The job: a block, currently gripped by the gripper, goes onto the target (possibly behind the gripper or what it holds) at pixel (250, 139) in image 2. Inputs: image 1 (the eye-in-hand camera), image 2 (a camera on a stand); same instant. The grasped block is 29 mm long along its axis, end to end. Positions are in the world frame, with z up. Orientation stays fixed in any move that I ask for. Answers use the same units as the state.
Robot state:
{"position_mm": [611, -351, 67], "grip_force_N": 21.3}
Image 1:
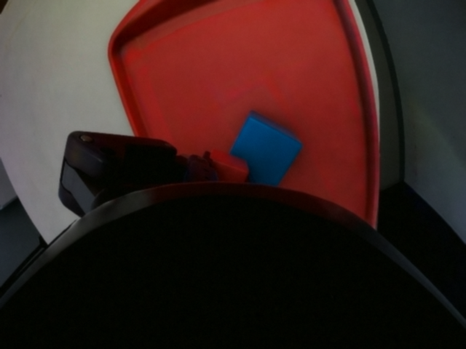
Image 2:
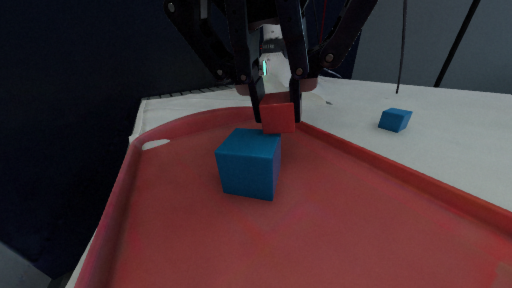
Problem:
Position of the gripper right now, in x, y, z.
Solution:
[611, -351, 67]

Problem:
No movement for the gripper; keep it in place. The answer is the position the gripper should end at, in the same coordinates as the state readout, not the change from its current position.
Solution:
[611, -351, 67]
